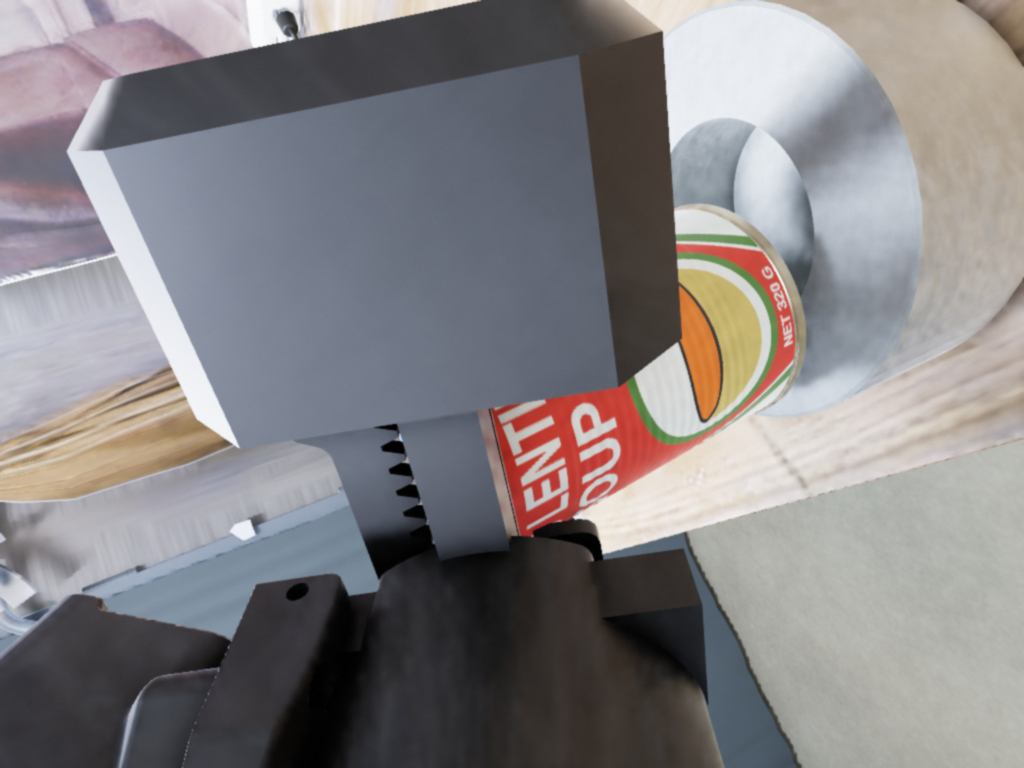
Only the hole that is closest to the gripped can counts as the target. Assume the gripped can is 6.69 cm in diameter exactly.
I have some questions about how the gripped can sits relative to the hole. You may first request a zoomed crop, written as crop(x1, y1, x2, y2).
crop(430, 0, 980, 550)
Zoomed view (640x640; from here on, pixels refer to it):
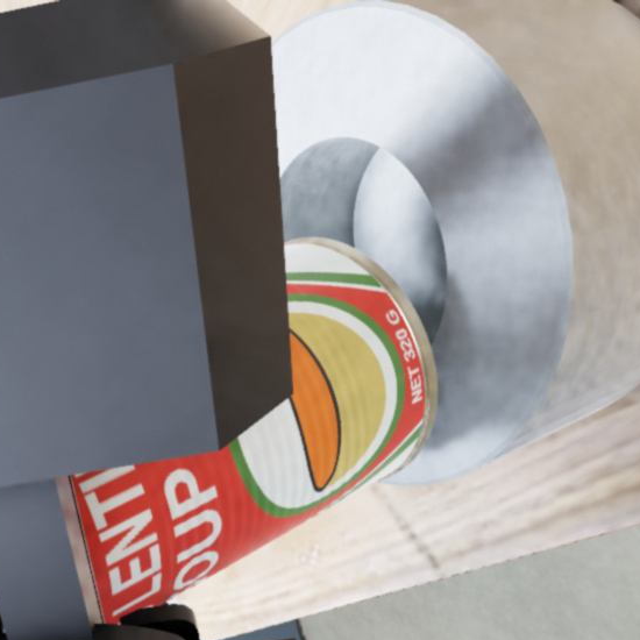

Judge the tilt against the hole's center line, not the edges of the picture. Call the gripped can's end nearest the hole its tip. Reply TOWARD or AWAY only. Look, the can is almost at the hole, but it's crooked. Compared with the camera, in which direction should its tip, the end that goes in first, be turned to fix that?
TOWARD

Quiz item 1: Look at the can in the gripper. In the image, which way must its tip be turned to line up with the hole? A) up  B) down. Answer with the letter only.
B

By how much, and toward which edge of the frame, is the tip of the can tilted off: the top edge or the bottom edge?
4° toward the top edge

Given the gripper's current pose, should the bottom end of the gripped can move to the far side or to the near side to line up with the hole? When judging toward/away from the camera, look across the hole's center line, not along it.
far side

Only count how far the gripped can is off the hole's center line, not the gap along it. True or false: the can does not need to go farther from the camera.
False

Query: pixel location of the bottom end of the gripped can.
(329, 362)

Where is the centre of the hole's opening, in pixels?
(343, 267)

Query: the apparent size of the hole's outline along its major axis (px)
251 px

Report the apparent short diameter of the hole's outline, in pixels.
179 px

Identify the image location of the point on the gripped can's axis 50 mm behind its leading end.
(179, 432)

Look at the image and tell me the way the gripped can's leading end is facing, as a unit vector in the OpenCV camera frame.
[0.84, -0.38, 0.40]

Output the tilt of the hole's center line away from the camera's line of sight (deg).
48°

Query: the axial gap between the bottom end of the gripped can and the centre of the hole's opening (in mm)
17.0 mm

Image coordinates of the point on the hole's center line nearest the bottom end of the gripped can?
(295, 282)
